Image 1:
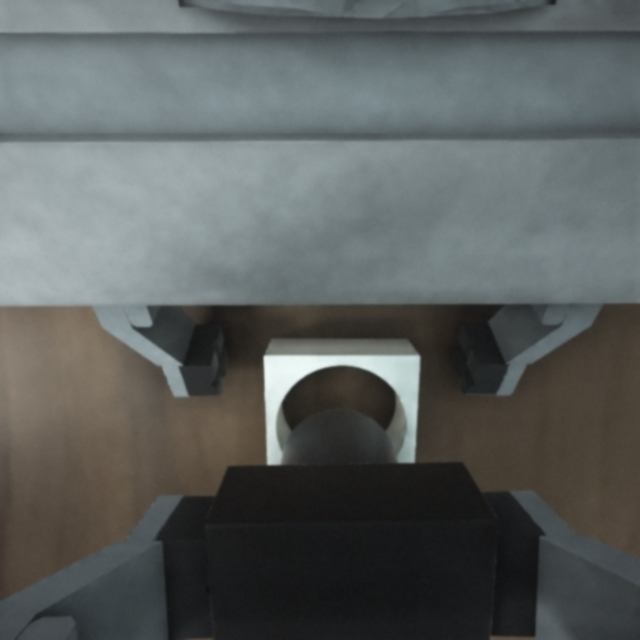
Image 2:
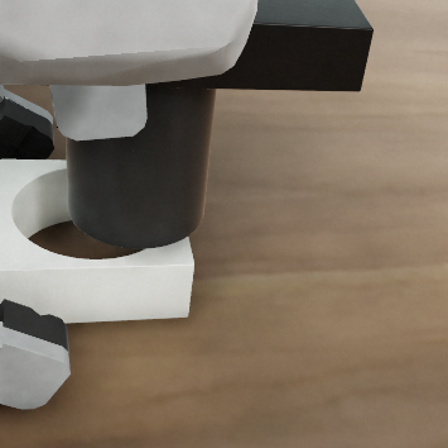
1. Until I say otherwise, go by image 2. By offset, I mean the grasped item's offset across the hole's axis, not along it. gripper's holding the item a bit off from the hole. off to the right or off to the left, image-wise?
to the right

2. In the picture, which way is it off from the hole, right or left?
right

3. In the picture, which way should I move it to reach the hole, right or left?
left
